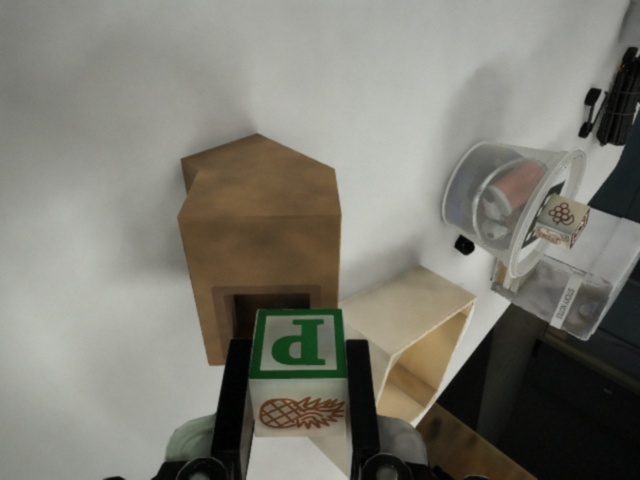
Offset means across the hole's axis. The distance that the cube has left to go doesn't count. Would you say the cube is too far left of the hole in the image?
No

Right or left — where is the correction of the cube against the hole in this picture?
Left

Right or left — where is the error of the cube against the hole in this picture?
Right

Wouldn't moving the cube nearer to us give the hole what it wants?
No

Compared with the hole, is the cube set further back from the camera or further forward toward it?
Further forward

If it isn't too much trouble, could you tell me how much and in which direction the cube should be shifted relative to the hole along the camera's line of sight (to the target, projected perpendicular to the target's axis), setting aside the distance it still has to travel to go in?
11.2 mm away from the camera
